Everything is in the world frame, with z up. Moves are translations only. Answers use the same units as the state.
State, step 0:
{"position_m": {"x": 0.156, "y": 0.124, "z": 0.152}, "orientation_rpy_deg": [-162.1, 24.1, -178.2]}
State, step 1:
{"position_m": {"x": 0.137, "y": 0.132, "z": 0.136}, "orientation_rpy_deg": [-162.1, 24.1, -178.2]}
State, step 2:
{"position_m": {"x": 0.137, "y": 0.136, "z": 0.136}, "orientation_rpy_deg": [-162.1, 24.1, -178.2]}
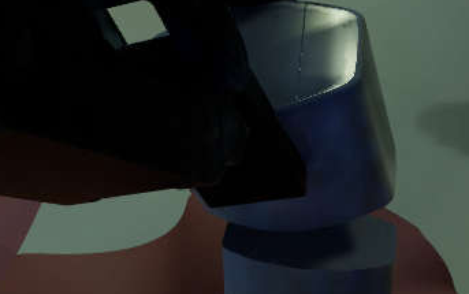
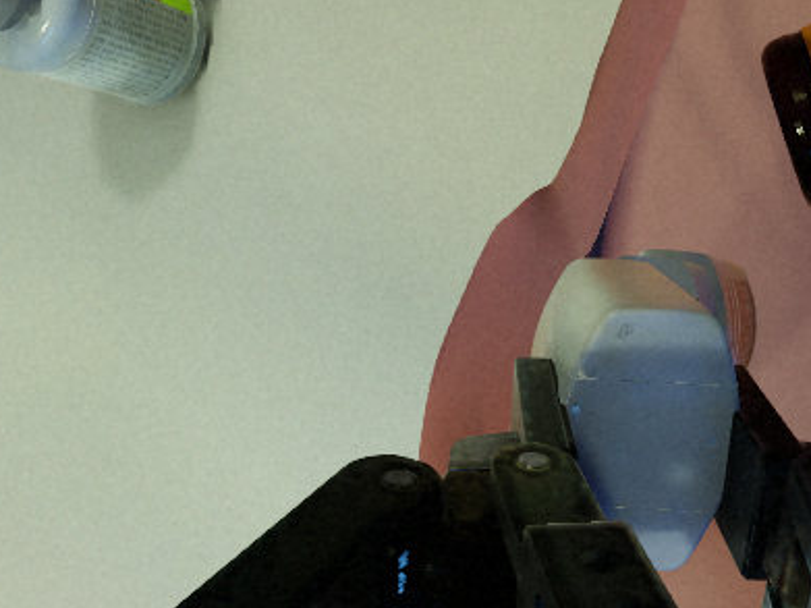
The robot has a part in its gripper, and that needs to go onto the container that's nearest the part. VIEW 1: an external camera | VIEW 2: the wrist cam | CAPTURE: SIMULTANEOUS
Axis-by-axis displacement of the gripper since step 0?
{"x": -0.019, "y": 0.012, "z": -0.016}
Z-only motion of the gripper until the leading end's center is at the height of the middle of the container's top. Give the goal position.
{"x": 0.137, "y": 0.136, "z": 0.123}
